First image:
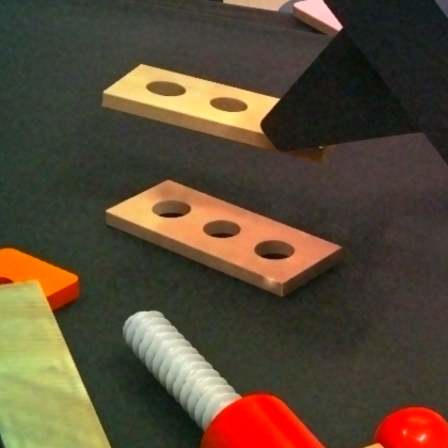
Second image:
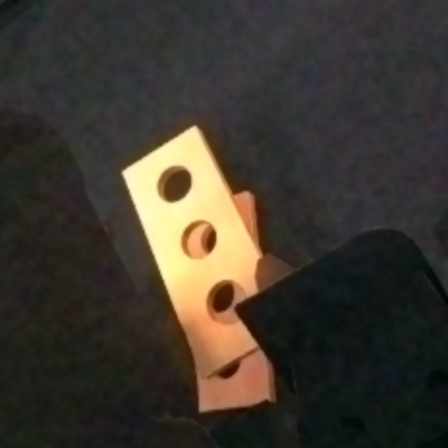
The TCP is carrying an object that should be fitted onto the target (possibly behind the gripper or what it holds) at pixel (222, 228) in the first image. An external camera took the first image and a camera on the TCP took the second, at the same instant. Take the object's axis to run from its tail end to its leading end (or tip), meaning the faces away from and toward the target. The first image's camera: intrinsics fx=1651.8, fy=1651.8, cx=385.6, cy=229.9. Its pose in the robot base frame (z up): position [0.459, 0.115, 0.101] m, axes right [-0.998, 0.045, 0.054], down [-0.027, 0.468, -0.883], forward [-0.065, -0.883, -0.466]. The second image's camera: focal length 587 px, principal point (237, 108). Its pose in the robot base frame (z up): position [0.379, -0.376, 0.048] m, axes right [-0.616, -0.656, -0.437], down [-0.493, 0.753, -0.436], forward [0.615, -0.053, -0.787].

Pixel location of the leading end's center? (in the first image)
(226, 119)
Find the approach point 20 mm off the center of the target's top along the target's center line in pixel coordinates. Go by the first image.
(223, 169)
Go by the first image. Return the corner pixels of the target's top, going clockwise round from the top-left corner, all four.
(103, 210), (168, 178), (344, 246), (283, 284)
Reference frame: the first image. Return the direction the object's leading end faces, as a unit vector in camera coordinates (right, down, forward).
[-0.15, 0.89, 0.43]
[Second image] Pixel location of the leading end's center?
(204, 243)
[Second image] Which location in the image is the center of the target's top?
(219, 294)
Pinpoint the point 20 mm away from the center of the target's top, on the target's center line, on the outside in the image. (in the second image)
(191, 283)
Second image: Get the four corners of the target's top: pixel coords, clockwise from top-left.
(178, 209), (249, 189), (271, 403), (186, 415)
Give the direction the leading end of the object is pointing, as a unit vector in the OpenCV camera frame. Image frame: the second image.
[0.35, 0.41, 0.84]
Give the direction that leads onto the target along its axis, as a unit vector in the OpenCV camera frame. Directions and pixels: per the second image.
[0.44, 0.44, 0.79]
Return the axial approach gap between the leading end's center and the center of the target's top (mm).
30.4 mm
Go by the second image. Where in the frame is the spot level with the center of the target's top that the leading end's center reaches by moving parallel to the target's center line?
(246, 265)
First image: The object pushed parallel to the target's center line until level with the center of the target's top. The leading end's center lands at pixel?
(225, 208)
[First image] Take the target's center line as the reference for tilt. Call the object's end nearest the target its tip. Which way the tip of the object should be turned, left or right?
It should be turned to the right.
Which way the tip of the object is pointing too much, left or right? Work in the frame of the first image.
It points too much to the left.
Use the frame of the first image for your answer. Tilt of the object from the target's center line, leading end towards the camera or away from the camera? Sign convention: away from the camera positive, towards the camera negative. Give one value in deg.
-1.6
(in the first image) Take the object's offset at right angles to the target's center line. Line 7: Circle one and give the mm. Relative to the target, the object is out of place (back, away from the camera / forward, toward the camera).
Back, away from the camera, 13.6 mm
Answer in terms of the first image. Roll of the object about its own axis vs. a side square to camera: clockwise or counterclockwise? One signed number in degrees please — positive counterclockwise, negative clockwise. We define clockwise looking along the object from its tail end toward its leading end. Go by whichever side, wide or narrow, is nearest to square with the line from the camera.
-18.0
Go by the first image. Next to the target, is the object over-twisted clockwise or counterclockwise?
counterclockwise
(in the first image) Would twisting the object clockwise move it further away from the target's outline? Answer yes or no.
No
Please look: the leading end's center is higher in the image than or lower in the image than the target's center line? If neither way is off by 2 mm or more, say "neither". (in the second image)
higher
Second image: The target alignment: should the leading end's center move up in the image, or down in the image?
down
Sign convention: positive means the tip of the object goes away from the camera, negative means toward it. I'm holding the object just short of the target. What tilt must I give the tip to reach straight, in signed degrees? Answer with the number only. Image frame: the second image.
-6.2
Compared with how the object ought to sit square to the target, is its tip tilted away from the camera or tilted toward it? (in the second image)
Away from the camera
